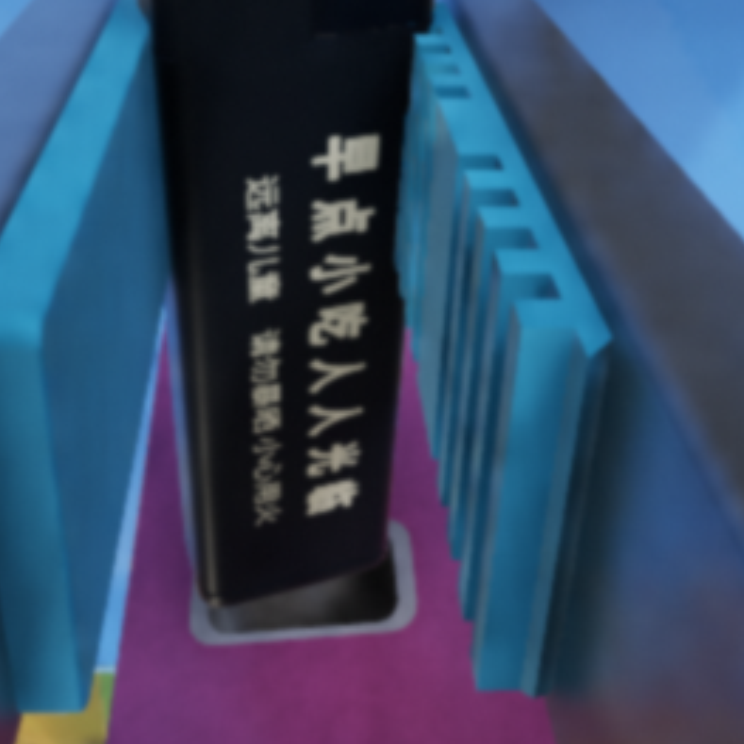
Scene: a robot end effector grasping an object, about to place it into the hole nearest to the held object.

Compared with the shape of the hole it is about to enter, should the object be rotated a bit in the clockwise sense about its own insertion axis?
Yes

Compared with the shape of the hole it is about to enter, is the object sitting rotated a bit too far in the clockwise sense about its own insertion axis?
No

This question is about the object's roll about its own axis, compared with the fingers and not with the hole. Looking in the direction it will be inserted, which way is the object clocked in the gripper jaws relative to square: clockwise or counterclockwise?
Counterclockwise

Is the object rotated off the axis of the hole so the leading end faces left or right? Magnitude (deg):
7.9° left

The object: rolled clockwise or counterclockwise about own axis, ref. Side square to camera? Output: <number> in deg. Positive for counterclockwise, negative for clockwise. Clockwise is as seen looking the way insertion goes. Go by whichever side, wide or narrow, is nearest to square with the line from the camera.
16.1
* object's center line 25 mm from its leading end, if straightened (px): x=248, y=386
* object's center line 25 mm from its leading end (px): x=284, y=380
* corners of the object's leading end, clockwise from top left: x=181, y=530, x=357, y=487, x=392, y=568, x=203, y=618

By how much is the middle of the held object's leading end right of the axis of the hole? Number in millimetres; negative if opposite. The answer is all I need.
-1.0

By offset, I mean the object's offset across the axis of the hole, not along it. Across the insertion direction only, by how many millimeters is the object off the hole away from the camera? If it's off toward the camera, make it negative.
-2.6 mm
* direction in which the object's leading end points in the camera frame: [-0.01, 0.81, 0.58]
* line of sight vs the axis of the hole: 34.0°
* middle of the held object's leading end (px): x=285, y=548
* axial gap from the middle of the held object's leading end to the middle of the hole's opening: 9.9 mm
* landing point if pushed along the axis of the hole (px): x=297, y=601
